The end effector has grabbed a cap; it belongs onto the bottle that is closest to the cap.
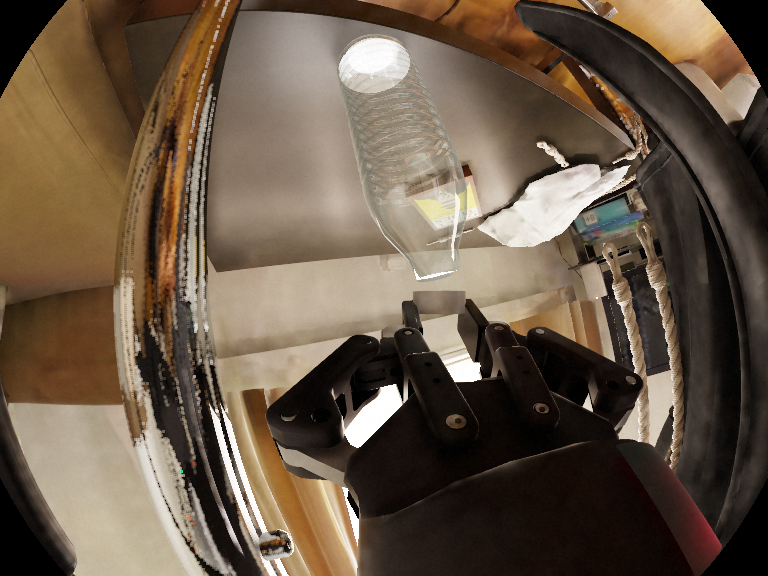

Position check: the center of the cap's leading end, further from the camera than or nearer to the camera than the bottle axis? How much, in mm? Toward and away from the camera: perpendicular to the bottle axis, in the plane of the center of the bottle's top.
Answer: Unclear from this view: somewhere between 1.0 mm nearer and 12.0 mm further. I'd look again from closer, or from another side.

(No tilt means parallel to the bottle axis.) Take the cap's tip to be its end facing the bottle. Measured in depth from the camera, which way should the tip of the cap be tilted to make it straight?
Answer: Away from the camera

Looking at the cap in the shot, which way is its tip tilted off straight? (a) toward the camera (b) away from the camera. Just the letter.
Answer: a

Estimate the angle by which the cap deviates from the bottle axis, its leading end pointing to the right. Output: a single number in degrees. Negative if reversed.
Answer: 14
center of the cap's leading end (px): x=439, y=291
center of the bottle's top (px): x=439, y=275
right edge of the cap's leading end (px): x=465, y=291
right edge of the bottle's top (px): x=461, y=269
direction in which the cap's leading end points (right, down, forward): [0.00, -1.00, 0.04]
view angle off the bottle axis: 80°
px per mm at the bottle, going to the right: 1.8
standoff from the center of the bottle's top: 7.5 mm
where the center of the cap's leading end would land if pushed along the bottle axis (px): x=435, y=278
